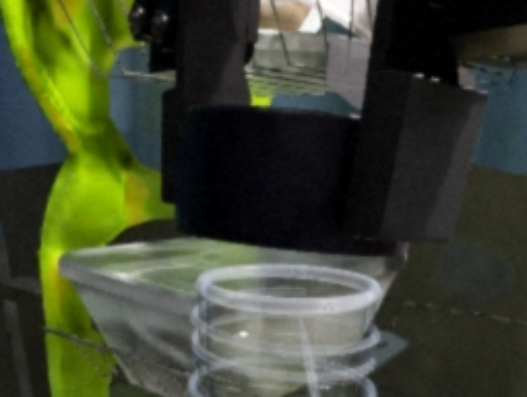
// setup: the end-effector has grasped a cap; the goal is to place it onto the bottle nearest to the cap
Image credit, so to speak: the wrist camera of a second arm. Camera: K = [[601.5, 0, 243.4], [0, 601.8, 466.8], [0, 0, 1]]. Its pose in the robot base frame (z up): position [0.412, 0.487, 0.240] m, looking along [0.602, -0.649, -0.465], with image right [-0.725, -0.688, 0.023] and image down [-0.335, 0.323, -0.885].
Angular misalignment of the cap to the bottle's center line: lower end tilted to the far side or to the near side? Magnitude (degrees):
3° to the near side

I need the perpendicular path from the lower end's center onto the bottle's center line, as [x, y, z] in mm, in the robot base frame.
[0.2, -0.2, 0.0]

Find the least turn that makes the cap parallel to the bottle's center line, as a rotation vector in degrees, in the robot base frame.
[-5, 1, 0]

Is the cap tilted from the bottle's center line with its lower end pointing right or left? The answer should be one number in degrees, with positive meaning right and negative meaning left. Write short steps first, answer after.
Lower end at (289,240)
10 mm back along its center line: (297,176)
If it were straight, that would be at (293,176)
The difference has a component of 4.1 px right
At about 5.99 px/mm, that's 4.1 / 5.99 = 0.7 mm
Its rear end leans asin(0.7 / 10) = 4° that way, so its lower end points left
Final answer: -4

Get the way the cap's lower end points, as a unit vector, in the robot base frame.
[0.02, 0.08, -1.00]

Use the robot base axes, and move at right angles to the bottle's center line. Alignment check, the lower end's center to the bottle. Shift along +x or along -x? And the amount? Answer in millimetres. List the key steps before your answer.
Move right ≈ 0.0 mm, along [-0.77, -0.63, 0.00]
Move to the far side ≈ 0.3 mm, along [0.63, -0.77, 0.00]
x: 0.0 × -0.77 + 0.3 × 0.63 = 0.2 mm
Final answer: 0.2 mm +x
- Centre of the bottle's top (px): (287,278)
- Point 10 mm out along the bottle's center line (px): (290,219)
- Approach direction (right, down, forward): [-0.02, 0.89, 0.46]
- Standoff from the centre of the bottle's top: 6.6 mm
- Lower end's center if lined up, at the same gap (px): (289,239)
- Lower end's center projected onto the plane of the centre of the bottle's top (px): (287,279)
